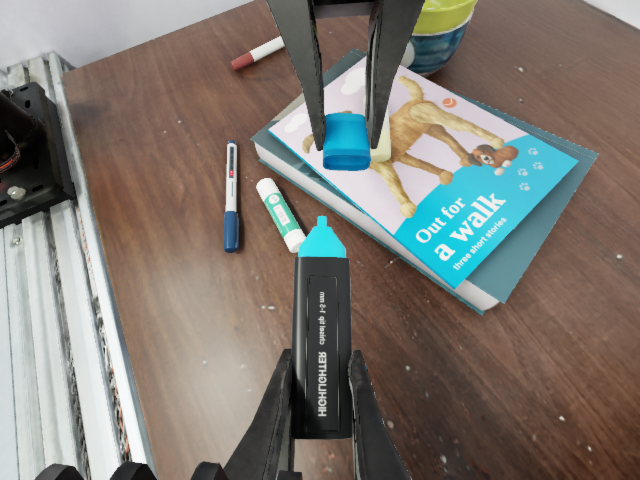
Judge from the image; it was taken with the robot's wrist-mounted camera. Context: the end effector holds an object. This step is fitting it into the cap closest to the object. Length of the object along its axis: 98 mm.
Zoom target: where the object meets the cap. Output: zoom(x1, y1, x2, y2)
zoom(220, 130, 390, 300)
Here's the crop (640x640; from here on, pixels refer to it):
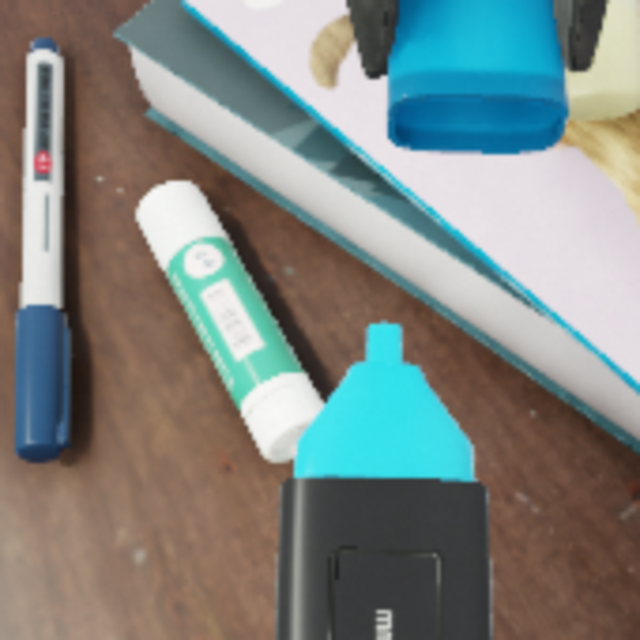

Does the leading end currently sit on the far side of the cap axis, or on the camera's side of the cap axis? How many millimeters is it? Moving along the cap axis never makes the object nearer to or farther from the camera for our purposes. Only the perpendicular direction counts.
Far side, 2.7 mm

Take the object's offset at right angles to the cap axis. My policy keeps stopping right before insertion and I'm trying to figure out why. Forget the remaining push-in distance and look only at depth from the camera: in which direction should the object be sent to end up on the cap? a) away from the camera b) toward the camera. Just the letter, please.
b
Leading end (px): x=384, y=322
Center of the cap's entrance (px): x=476, y=125
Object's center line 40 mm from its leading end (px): x=383, y=604
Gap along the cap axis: 31.4 mm
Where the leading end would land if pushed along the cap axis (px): x=382, y=141
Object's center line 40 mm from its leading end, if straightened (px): x=387, y=603
